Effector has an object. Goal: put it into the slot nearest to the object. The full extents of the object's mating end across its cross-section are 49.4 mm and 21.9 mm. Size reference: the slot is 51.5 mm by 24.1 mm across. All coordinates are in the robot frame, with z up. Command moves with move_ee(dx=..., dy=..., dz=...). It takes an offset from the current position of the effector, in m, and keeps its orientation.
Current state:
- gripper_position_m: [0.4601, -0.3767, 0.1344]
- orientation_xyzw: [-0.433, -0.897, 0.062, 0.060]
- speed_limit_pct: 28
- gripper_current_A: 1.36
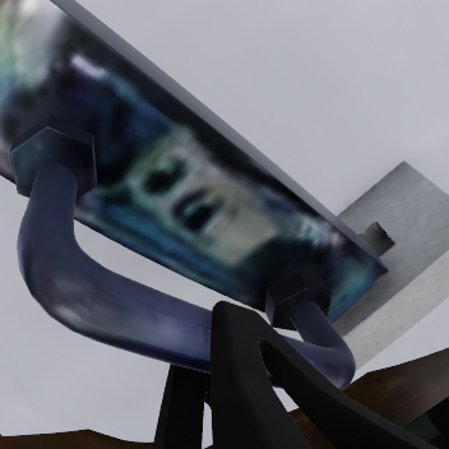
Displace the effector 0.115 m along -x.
move_ee(dx=-0.1150, dy=0.0000, dz=0.0000)
